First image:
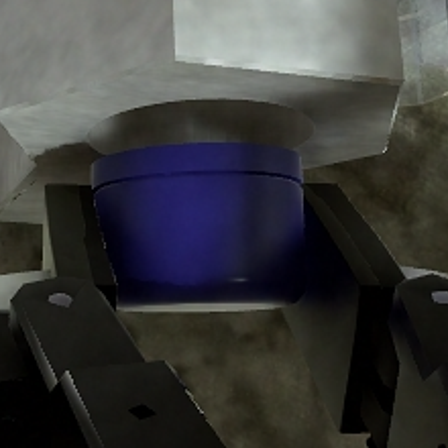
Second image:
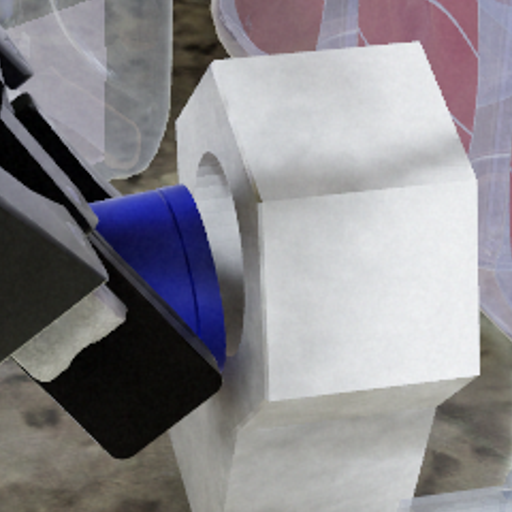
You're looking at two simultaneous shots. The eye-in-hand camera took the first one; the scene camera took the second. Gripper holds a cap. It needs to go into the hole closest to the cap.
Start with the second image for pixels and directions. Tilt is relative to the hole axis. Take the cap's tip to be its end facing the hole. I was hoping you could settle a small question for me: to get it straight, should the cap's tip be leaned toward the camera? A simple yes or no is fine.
No
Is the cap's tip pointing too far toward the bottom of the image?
No
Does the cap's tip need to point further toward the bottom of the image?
Yes
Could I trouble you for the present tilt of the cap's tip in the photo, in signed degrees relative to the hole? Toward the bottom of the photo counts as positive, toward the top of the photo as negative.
-5°
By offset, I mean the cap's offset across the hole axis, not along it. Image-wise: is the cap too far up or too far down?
Too far down
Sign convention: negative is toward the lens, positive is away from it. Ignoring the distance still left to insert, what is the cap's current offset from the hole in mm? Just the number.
2
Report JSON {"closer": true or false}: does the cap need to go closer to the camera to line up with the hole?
{"closer": true}
